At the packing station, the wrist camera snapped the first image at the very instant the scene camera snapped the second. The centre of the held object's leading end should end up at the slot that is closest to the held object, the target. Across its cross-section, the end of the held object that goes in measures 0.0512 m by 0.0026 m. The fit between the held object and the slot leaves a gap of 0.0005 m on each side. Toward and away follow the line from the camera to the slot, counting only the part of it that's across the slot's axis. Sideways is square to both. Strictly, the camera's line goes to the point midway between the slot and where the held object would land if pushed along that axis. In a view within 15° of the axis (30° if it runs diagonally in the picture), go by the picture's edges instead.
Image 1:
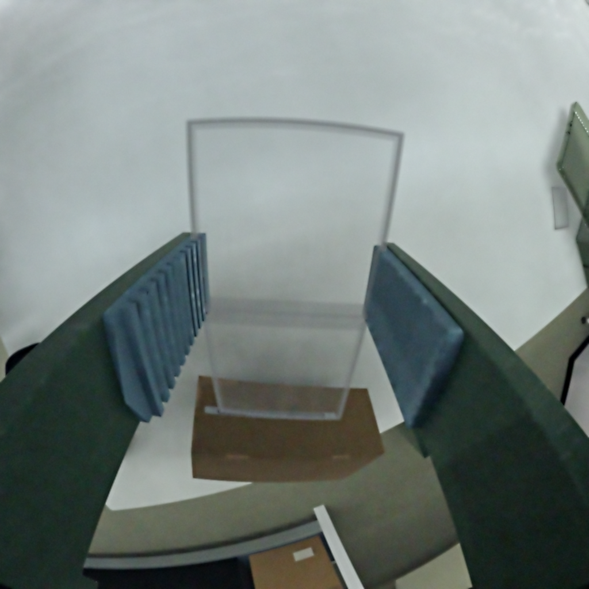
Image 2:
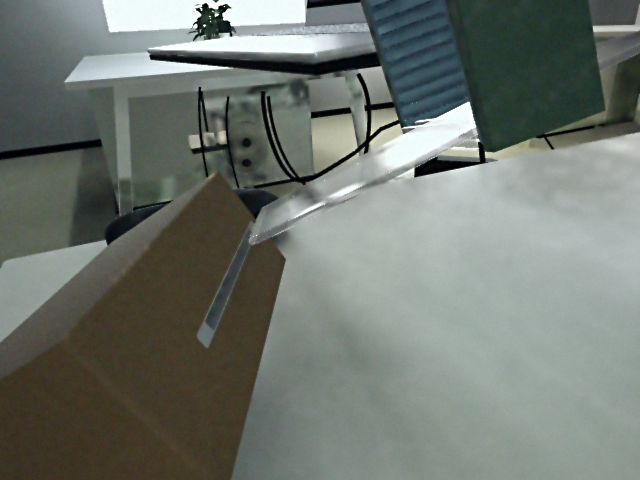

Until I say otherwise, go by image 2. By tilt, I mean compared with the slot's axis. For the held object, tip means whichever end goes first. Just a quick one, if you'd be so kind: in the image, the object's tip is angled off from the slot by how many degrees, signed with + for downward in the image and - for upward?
-4.7°

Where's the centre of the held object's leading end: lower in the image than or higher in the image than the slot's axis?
higher

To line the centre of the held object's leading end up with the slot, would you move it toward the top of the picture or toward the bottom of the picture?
down

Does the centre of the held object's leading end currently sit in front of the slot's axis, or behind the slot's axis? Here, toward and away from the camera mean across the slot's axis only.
in front

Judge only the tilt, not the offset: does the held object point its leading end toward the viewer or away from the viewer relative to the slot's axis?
toward

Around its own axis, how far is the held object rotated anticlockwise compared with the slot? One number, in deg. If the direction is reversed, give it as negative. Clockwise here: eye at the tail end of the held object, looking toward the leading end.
-7.8
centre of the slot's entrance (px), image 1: (273, 414)
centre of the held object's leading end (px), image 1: (279, 417)
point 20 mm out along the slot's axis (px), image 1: (284, 394)
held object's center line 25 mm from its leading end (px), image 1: (281, 378)
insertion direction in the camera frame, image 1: [-0.28, 0.74, 0.61]
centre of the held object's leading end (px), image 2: (256, 223)
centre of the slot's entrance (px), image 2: (234, 269)
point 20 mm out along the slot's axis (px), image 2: (293, 234)
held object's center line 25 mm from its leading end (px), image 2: (341, 180)
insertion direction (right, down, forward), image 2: [-0.83, 0.48, 0.26]
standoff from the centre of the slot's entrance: 13.3 mm
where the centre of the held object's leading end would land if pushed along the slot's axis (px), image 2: (217, 247)
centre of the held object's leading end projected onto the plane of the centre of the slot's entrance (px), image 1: (272, 429)

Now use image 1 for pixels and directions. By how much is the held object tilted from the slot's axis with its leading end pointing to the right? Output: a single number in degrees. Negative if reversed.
14.5

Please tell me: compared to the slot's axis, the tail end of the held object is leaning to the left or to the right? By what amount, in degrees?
14.5° left
